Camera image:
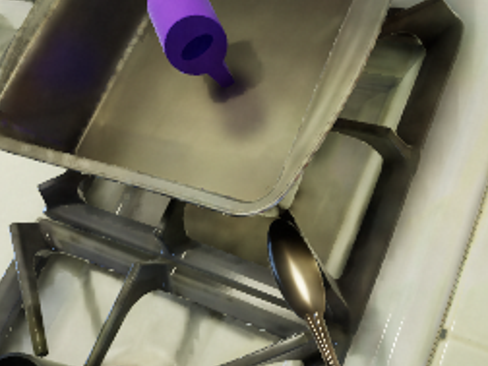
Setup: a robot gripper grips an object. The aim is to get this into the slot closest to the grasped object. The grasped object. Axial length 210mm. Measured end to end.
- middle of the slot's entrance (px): (197, 47)
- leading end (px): (275, 219)
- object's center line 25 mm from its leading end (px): (291, 260)
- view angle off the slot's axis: 36 degrees
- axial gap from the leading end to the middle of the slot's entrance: 121 mm
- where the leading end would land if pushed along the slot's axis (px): (203, 63)
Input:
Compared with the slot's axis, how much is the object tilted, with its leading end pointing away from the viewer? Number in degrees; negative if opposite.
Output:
4
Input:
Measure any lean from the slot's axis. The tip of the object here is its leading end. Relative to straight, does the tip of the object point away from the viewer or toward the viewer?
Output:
away
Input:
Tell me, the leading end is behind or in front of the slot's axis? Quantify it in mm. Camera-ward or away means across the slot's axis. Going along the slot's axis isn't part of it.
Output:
11 mm behind
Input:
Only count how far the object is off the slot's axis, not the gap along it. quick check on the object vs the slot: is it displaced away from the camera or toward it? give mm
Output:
away from the camera, 11 mm
